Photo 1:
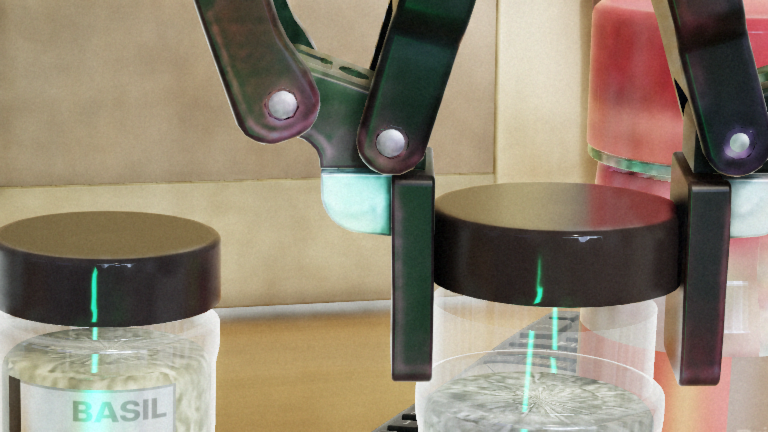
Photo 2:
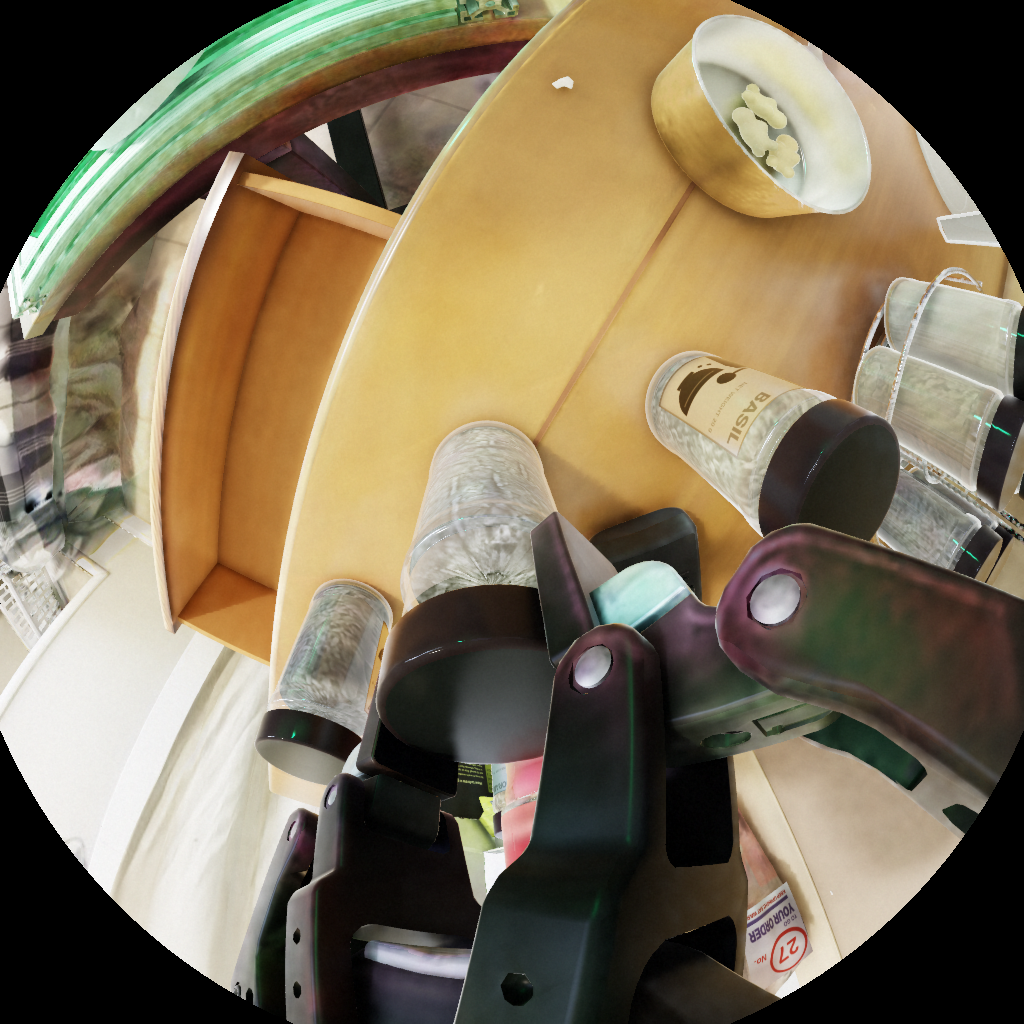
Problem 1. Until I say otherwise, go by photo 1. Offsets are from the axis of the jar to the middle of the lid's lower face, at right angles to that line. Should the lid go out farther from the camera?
No
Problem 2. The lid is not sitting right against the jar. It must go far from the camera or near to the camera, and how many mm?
Near to the camera, by 1.4 mm.
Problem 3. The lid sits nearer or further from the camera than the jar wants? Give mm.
Further, 1.4 mm.
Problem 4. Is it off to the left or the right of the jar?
right
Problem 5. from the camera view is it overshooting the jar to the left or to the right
to the right
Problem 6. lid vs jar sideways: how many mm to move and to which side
1.6 mm, left
